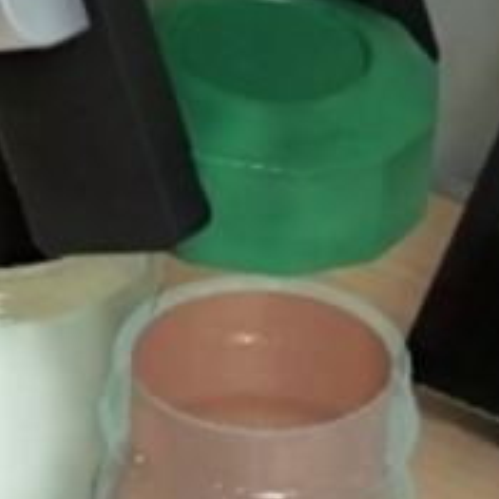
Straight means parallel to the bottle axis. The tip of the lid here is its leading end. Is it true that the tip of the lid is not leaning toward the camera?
Yes

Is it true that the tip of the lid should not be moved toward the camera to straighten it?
No

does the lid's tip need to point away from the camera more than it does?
no

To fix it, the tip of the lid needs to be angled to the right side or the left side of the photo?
It needs to be angled to the right side.

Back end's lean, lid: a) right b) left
a

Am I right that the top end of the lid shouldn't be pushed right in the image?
Yes

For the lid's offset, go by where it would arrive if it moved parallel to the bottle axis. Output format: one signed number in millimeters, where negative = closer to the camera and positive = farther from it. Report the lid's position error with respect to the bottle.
-1

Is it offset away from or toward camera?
Toward

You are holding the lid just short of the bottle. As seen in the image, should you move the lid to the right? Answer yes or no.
Yes
